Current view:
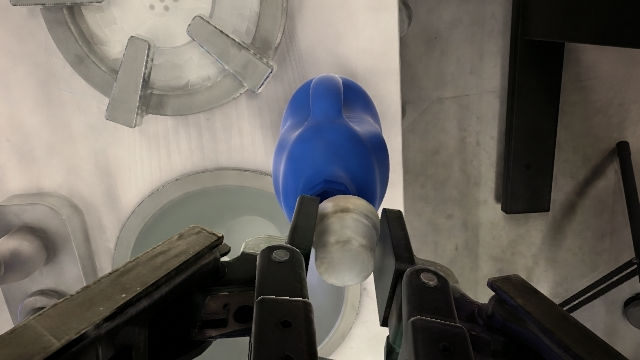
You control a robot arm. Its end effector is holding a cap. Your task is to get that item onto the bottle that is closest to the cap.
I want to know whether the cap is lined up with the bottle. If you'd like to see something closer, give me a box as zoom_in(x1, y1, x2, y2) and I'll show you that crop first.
zoom_in(250, 140, 410, 300)
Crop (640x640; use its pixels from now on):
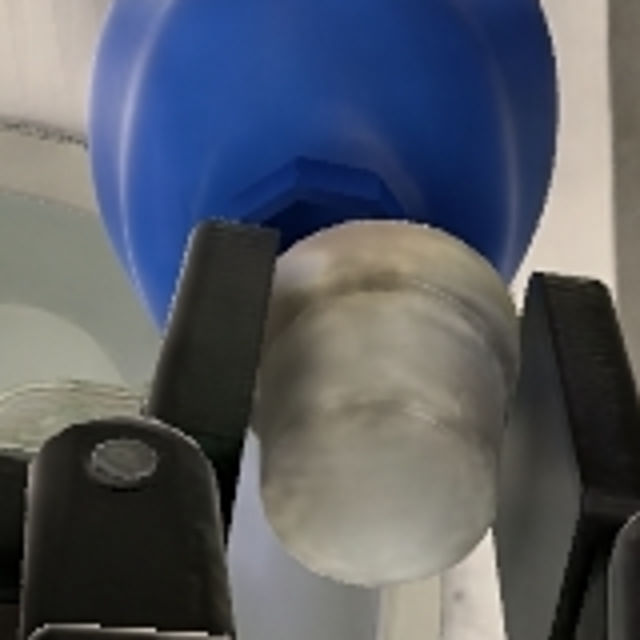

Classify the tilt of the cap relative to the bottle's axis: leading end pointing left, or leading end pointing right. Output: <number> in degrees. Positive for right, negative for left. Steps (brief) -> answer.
Leading end at [382, 335]
20 mm back along its center line: [377, 470]
If it were straight, that would be at [387, 439]
The difference has a component of 9.6 px left
At about 12.4 px/mm, that's 9.6 / 12.4 = 0.8 mm
Its rear end leans asin(0.8 / 20) = 2° that way, so its leading end points right
So: 2

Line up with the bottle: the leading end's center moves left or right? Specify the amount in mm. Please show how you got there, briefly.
Leading end at [382, 335], bottle at [317, 286]
Gap along the axis ≈ 3.5 mm
Pushed straight on, it lands at [381, 319]
Its miss has a component of 64.3 px right
Scale that way ≈ 10.88 px/mm
Offset = 64.3 / 10.88 = 5.9 mm
So: 5.9 mm left

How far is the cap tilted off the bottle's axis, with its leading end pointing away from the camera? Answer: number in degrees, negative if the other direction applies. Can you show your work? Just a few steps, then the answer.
If it were straight, the cap would be seen about 25° from end-on
It's seen about 33° from end-on
Its rear end leans 33 - 25 = 8° away from the camera, so its leading end points towards the camera
So: -8

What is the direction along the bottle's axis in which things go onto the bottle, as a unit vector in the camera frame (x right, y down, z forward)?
[0.03, -0.33, 0.94]

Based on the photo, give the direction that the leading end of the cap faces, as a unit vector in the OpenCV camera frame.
[0.07, -0.47, 0.88]

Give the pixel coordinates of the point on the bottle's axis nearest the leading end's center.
[316, 301]
